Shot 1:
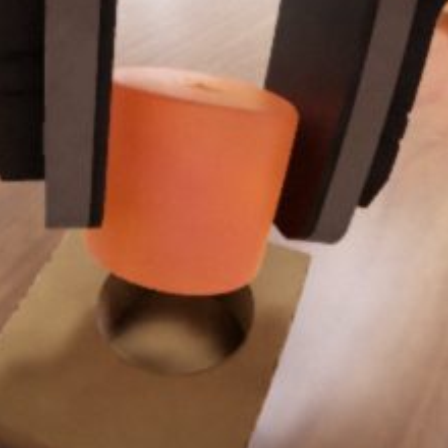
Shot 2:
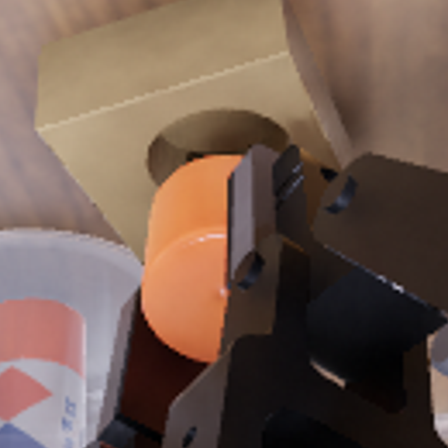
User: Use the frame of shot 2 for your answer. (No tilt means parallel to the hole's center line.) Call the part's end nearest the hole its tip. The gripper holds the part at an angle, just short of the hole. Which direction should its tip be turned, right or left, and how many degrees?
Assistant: Left, 3.1 degrees
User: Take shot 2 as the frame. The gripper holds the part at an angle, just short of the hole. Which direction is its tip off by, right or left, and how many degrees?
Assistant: Right, 3.1 degrees
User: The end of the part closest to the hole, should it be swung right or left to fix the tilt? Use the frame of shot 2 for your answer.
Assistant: It should be swung left.
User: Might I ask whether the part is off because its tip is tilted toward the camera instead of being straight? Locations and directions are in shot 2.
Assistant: No
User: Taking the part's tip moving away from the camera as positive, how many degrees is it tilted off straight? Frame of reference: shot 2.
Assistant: 21.6°
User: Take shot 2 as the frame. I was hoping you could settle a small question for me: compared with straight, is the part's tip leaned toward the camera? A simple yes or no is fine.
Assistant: No
